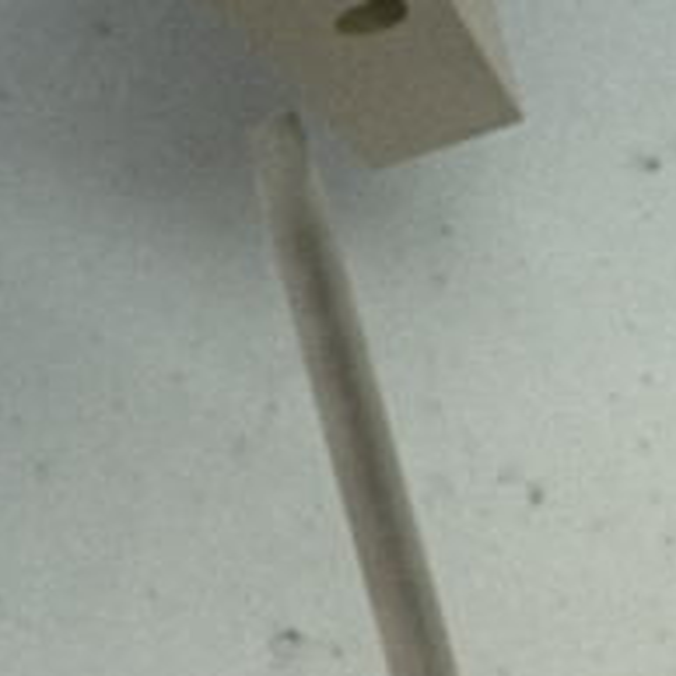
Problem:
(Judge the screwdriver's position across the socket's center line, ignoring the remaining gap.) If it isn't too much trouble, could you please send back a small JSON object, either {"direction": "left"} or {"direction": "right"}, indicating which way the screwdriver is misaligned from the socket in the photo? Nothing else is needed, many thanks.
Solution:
{"direction": "left"}

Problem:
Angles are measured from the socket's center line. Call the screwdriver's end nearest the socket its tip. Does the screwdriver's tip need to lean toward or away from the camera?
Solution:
It needs to lean toward the camera.

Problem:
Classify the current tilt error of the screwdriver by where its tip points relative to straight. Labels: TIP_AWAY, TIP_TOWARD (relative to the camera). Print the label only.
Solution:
TIP_AWAY

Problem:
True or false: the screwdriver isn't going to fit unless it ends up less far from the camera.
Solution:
False
